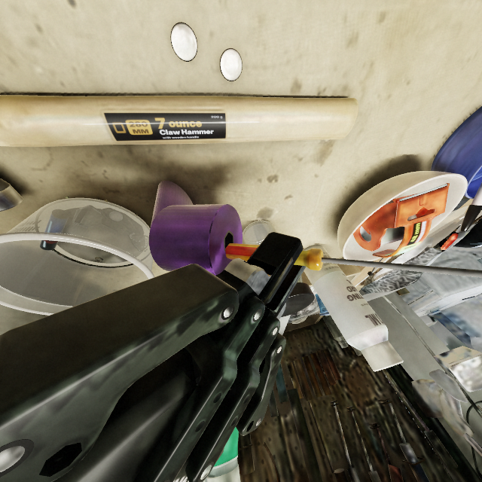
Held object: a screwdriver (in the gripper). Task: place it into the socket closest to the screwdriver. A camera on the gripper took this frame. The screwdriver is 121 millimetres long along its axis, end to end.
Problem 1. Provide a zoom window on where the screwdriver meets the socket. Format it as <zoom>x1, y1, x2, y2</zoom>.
<zoom>180, 200, 280, 300</zoom>
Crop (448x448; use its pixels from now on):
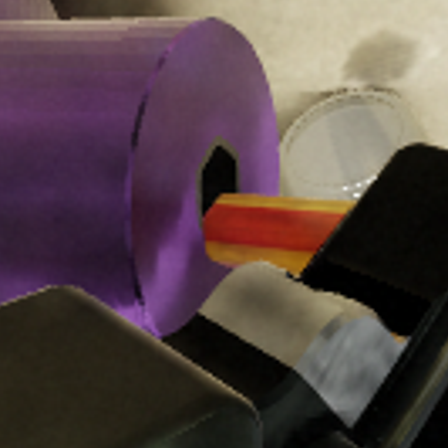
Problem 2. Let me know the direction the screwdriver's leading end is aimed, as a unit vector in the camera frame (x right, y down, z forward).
[-0.81, -0.04, 0.58]
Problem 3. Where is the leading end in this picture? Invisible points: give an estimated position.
(222, 229)
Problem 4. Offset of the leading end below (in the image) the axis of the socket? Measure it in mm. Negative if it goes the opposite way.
7
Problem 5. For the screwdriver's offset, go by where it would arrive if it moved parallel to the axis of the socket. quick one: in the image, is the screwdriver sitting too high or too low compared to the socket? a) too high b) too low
b
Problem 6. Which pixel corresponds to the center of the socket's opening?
(219, 189)
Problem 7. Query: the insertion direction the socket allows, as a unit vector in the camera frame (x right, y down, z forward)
[-0.93, -0.06, 0.37]
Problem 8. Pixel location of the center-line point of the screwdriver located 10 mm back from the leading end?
(272, 234)
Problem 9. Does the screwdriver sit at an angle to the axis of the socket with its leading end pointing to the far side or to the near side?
far side
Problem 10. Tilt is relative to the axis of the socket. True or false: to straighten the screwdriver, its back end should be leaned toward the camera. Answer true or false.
false
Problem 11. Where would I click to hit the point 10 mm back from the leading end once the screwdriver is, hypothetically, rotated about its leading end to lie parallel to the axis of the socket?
(280, 235)
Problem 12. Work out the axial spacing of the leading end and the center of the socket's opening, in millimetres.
2
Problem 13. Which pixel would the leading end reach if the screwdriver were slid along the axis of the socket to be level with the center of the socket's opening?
(211, 228)
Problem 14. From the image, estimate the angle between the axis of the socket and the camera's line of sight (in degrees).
65
